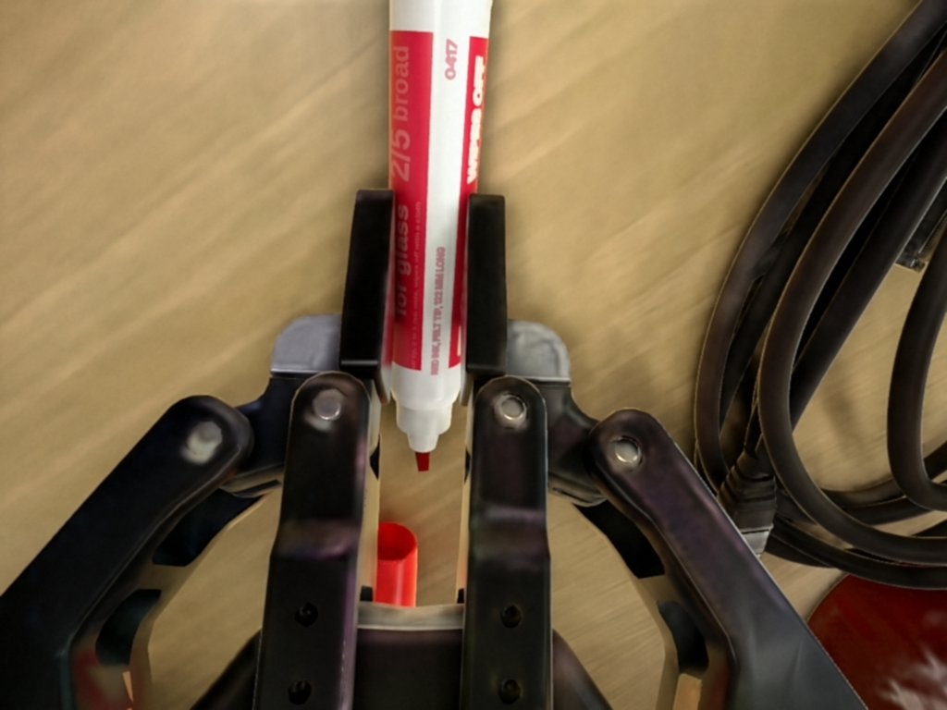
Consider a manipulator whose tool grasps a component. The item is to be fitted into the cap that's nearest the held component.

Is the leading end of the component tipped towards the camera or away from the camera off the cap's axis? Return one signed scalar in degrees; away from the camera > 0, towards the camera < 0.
+1

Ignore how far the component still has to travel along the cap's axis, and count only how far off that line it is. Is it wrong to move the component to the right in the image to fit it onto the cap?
Yes

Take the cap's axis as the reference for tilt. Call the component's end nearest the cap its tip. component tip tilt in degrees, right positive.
4

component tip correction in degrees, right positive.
-4

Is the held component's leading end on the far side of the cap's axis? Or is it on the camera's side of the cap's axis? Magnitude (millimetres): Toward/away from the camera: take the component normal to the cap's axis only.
0 mm

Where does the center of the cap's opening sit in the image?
(387, 541)

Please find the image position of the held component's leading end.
(422, 468)

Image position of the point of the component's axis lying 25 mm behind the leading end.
(426, 379)

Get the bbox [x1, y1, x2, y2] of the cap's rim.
[361, 524, 414, 560]

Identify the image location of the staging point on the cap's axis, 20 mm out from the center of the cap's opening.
(393, 479)

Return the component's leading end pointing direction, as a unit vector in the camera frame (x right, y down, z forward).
[-0.07, 0.90, 0.43]

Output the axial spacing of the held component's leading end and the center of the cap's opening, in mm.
24

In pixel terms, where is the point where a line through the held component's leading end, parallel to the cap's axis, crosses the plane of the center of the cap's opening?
(413, 542)
